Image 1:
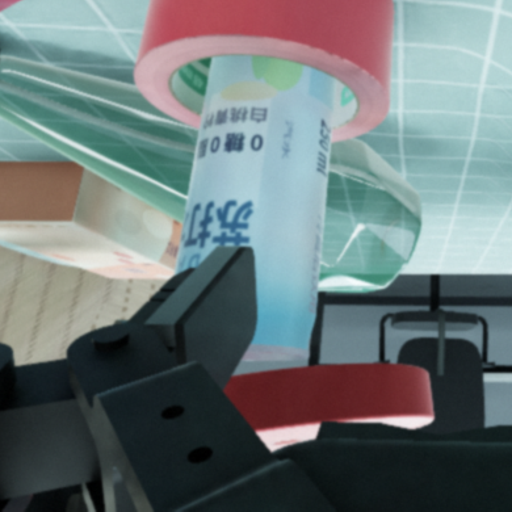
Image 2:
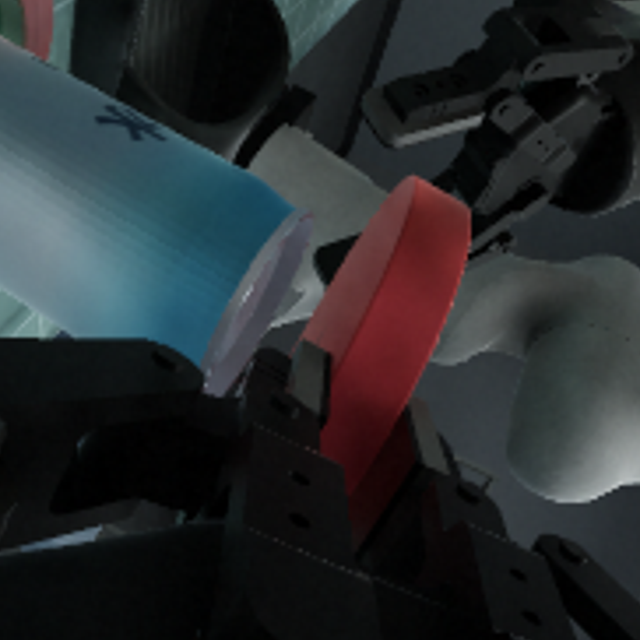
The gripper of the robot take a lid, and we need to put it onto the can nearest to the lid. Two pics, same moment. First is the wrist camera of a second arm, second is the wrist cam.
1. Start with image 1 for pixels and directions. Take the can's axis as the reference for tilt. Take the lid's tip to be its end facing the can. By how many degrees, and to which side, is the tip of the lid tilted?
7.1° to the left
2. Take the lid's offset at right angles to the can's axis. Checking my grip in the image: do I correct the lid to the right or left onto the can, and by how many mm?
Left, 16.9 mm
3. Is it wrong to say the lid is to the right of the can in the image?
No
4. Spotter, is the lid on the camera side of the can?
Yes
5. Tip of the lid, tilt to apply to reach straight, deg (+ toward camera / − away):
7.5°
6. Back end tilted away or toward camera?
toward
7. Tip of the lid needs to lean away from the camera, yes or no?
No
